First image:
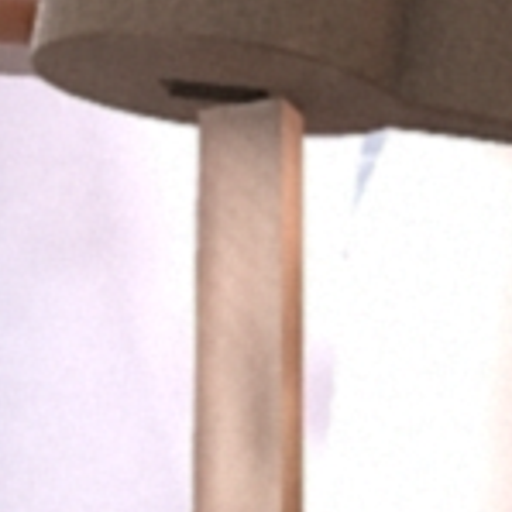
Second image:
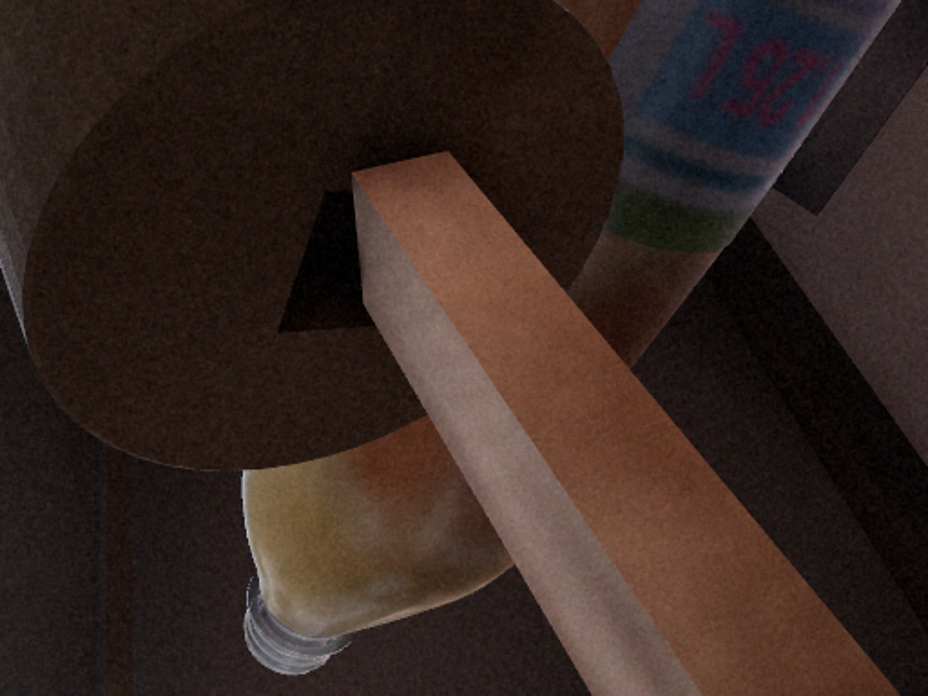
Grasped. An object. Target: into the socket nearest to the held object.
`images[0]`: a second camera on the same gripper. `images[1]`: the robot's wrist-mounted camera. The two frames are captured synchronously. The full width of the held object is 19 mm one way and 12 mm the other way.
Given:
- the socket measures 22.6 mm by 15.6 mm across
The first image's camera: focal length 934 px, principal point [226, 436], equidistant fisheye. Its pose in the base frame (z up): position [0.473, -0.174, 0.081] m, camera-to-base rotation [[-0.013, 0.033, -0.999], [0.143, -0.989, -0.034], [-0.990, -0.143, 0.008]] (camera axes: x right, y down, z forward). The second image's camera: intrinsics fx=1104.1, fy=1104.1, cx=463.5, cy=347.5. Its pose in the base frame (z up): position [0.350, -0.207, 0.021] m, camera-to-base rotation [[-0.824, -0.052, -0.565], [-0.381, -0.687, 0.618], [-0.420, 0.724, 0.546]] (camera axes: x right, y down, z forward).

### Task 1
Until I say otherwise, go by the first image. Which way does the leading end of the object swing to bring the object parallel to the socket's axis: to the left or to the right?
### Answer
Right
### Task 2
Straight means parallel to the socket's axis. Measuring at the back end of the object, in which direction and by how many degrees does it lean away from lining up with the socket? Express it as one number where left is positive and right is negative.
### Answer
-7°
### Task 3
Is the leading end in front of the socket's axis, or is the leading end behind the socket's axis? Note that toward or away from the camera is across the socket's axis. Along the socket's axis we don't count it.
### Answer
Behind
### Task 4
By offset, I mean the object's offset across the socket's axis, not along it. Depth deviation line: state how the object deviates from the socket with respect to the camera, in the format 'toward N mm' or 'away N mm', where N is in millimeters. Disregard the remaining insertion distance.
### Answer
away 2 mm
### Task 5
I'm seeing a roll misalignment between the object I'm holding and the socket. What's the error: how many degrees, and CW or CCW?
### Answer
19° CCW
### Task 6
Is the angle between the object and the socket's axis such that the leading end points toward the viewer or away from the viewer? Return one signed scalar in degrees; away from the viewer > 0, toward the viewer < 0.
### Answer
9
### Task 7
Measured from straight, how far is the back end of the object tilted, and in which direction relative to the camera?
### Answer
9°, toward the camera
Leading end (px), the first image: [251, 113]
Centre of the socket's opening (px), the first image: [215, 93]
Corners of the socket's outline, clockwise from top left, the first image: [157, 78], [266, 89], [271, 107], [170, 96]
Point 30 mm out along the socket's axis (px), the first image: [195, 230]
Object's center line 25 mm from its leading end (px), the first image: [250, 225]
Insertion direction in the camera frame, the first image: [0.14, -0.98, -0.13]
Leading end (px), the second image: [404, 229]
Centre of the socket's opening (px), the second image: [356, 263]
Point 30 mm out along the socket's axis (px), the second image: [463, 438]
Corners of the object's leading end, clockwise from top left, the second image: [351, 172], [447, 150], [451, 281], [363, 304]
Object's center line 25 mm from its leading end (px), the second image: [486, 349]
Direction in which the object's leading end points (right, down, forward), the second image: [-0.39, -0.58, 0.71]
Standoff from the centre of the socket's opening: 3 mm
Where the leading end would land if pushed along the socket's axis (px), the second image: [394, 214]
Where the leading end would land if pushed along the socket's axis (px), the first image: [253, 100]
